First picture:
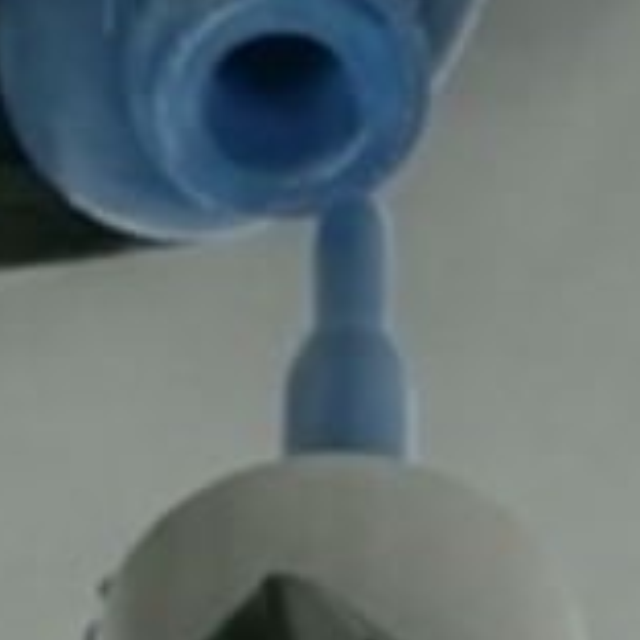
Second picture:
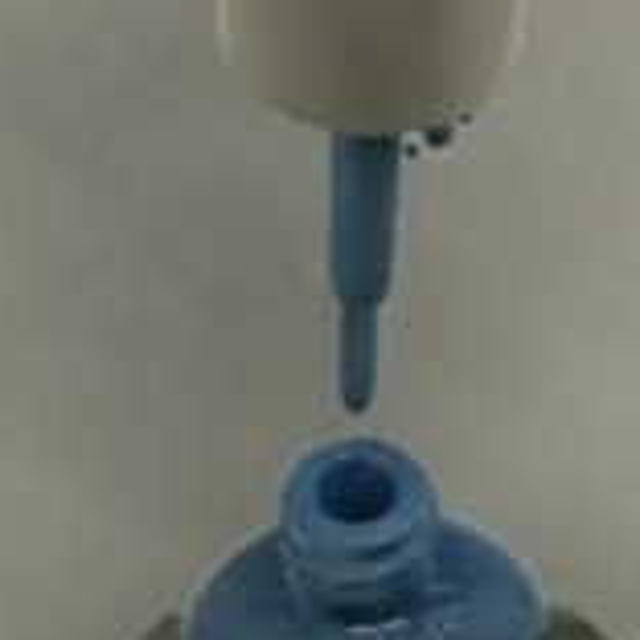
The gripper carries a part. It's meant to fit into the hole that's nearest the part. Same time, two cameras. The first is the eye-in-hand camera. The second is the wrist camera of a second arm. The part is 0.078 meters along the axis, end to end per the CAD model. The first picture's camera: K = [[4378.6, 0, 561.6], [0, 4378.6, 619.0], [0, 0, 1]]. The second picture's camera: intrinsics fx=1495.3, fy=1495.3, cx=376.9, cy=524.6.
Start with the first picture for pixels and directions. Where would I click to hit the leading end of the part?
(353, 204)
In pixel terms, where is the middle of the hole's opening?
(281, 105)
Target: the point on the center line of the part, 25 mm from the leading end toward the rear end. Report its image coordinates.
(344, 521)
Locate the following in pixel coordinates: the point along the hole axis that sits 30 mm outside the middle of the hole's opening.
(314, 461)
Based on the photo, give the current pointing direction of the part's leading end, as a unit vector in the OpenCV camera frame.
[-0.03, -0.53, 0.85]
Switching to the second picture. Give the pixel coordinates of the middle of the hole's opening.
(356, 489)
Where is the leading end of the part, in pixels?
(356, 408)
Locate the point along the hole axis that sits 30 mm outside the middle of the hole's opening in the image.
(344, 190)
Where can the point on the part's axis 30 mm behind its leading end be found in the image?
(366, 94)
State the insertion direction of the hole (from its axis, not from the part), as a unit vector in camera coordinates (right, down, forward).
[0.01, 0.58, 0.81]
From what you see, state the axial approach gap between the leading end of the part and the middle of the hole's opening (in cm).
0.6 cm
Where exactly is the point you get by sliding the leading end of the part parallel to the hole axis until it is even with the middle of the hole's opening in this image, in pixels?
(358, 456)
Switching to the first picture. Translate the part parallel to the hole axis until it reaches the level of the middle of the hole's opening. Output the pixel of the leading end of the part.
(345, 142)
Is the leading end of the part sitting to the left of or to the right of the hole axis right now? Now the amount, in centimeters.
right, 0.2 cm
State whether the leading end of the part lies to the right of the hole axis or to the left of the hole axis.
right
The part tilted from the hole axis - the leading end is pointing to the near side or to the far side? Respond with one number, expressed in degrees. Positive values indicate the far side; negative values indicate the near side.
0
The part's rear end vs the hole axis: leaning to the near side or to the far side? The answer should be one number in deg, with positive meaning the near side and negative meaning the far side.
0
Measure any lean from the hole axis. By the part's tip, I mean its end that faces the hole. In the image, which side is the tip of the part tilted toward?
Right
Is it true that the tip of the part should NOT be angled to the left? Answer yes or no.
no
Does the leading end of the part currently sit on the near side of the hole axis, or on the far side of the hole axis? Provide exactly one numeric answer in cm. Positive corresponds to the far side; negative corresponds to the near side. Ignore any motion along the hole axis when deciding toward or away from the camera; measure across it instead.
0.2
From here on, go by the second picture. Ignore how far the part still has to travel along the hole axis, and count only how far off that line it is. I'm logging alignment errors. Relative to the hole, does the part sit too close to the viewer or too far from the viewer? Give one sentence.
It sits too far from the viewer.
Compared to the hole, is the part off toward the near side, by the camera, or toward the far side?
Toward the far side, 3 mm.
